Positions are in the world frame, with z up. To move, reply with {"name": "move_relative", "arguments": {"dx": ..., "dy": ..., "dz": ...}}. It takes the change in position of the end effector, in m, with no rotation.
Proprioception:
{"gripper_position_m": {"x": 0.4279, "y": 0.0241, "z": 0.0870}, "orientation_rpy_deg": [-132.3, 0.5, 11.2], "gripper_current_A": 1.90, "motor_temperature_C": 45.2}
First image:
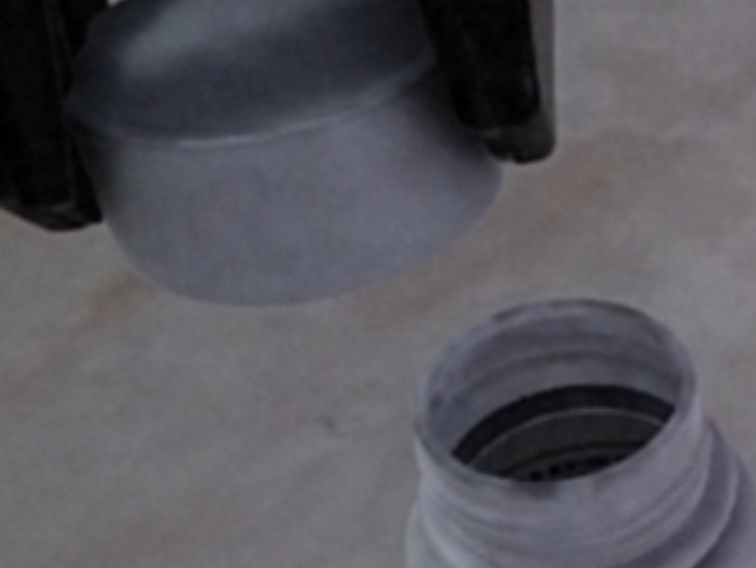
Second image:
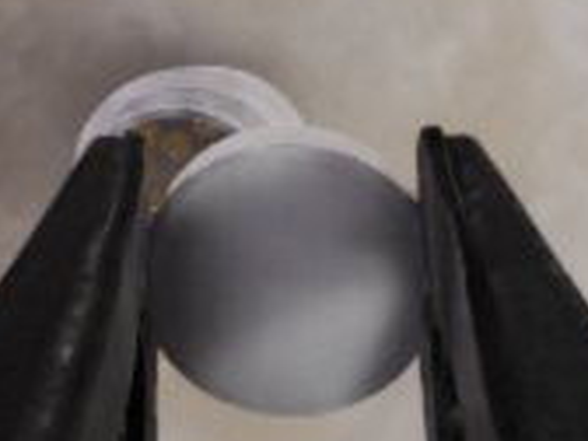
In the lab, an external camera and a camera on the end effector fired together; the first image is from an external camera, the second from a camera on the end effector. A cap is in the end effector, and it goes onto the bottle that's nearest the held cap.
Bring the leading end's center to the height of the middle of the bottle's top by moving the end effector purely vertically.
{"name": "move_relative", "arguments": {"dx": 0.0000, "dy": 0.0000, "dz": -0.0207}}

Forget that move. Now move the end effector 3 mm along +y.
{"name": "move_relative", "arguments": {"dx": 0.0000, "dy": 0.0030, "dz": 0.0000}}
